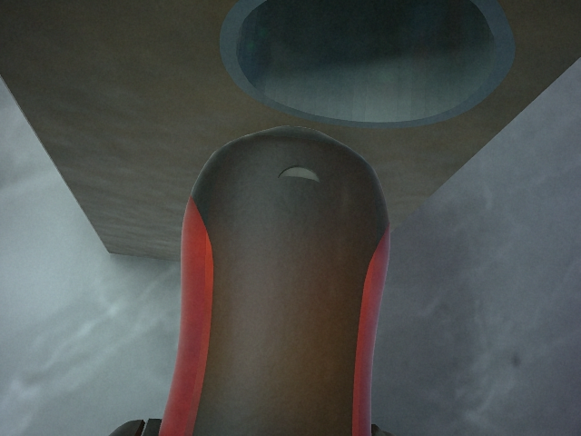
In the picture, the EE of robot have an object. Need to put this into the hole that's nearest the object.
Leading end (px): (296, 140)
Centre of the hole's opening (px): (363, 63)
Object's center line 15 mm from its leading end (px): (280, 288)
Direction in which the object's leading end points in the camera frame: [0.10, -0.97, 0.21]
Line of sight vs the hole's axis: 57 degrees
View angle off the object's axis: 71 degrees
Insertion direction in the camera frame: [0.10, -0.95, 0.31]
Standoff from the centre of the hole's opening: 4 mm
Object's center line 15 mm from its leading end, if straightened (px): (281, 286)
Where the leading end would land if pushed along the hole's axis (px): (300, 105)
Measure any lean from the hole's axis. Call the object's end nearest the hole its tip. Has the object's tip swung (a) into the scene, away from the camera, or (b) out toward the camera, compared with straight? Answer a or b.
b
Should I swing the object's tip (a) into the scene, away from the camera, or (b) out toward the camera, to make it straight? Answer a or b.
a
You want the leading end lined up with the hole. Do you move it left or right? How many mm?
6 mm right
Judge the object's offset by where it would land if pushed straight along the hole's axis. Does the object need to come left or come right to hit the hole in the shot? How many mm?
Right, 6 mm
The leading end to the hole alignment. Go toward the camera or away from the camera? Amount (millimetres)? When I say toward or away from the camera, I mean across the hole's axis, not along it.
9 mm toward
